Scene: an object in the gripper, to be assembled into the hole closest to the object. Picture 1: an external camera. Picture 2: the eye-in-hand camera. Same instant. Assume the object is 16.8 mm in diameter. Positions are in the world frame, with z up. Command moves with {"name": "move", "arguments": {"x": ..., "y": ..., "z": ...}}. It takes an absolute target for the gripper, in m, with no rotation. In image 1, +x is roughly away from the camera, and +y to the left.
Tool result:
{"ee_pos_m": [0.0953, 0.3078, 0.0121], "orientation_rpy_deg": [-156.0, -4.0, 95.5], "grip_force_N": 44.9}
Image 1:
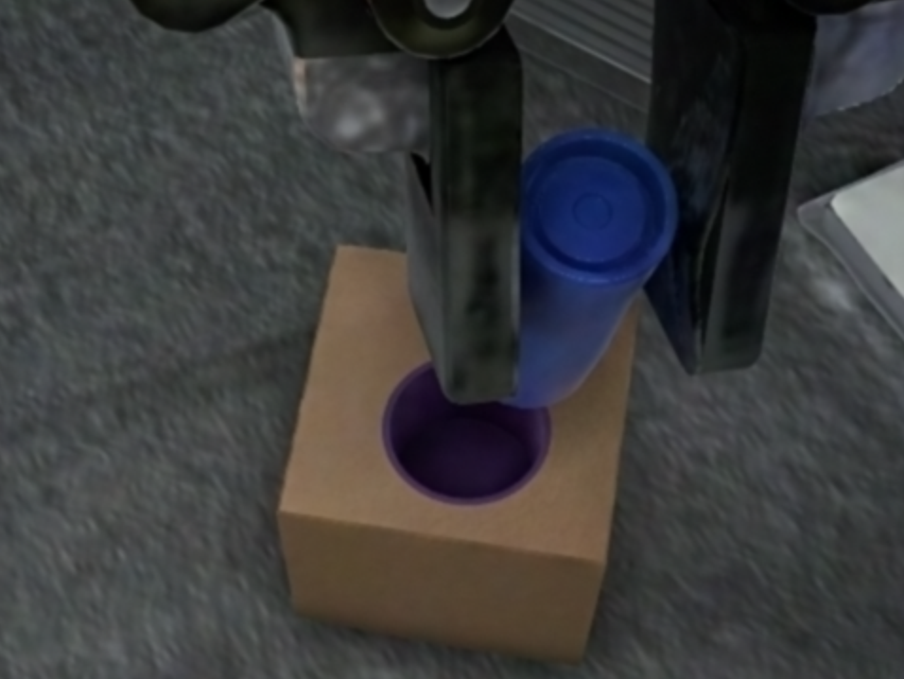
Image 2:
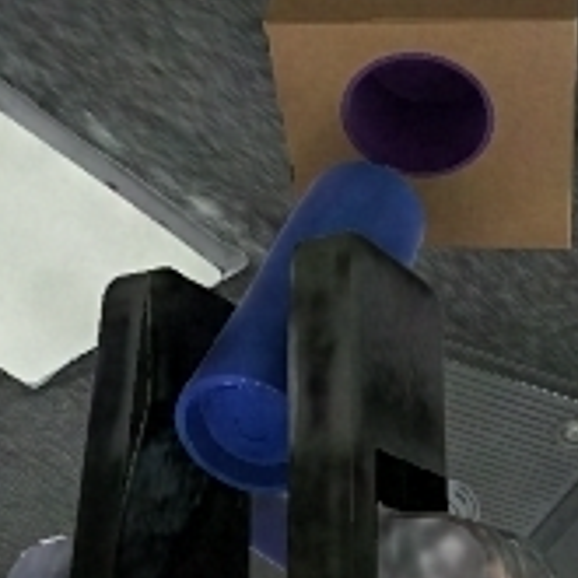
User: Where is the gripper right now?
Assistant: [0.0953, 0.3078, 0.0121]
